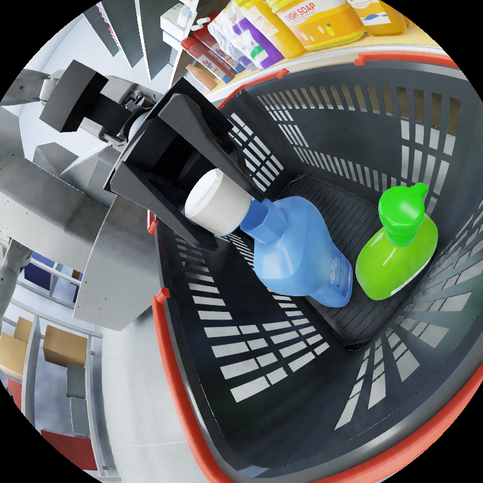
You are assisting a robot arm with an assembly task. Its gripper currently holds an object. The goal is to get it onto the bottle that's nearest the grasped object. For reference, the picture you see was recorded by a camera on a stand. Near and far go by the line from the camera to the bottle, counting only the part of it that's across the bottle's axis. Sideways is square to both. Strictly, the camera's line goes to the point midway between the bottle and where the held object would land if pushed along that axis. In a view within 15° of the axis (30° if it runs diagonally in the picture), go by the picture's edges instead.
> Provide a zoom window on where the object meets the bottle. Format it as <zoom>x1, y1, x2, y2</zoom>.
<zoom>200, 180, 320, 300</zoom>
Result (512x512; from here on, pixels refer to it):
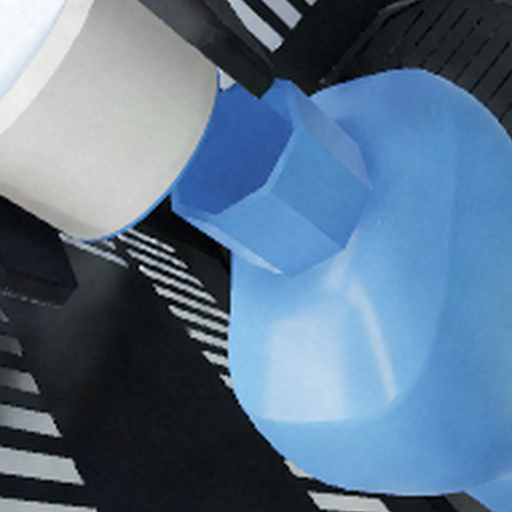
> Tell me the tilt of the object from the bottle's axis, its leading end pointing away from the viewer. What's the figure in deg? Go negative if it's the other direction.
-3
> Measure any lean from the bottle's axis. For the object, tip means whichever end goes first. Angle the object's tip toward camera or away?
away
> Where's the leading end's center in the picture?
(133, 137)
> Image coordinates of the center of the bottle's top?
(230, 146)
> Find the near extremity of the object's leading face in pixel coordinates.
(182, 178)
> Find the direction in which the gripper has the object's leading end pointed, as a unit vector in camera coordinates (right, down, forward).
[0.68, 0.43, 0.59]
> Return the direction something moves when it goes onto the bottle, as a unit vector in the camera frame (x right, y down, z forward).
[0.66, 0.40, 0.63]
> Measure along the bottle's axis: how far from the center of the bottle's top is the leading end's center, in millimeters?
14 mm
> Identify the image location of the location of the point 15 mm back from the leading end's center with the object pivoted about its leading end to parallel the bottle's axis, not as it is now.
(45, 75)
